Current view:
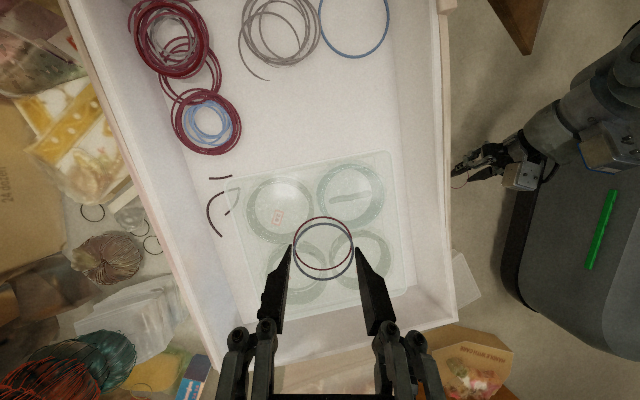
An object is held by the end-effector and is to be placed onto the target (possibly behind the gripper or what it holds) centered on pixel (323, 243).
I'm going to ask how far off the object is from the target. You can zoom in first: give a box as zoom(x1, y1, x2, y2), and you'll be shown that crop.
zoom(110, 40, 470, 400)
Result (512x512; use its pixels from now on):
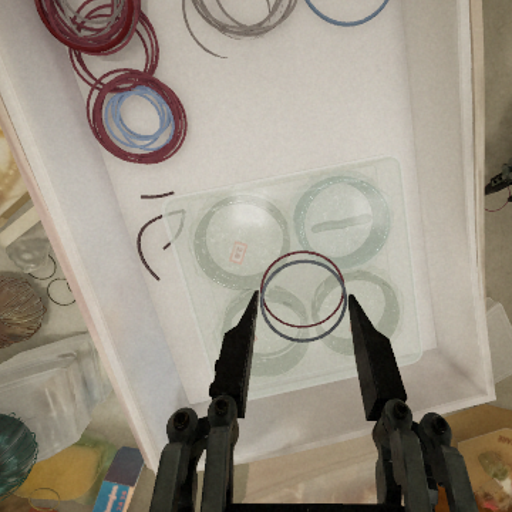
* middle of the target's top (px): (303, 288)
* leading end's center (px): (303, 301)
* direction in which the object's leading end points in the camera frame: [-0.05, -0.15, 0.99]
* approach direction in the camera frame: [-0.07, -0.20, 0.98]
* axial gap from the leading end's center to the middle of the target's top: 18.5 mm
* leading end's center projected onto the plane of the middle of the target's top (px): (301, 288)
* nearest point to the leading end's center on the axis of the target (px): (306, 301)

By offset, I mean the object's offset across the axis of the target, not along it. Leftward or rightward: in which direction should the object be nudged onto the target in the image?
Rightward

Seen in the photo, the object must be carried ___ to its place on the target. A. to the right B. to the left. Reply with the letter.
A

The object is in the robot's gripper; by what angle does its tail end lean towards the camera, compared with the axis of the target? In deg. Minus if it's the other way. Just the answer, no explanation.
3.0

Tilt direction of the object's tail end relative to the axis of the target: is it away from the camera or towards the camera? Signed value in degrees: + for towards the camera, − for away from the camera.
3.0
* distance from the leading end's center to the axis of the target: 1.7 mm
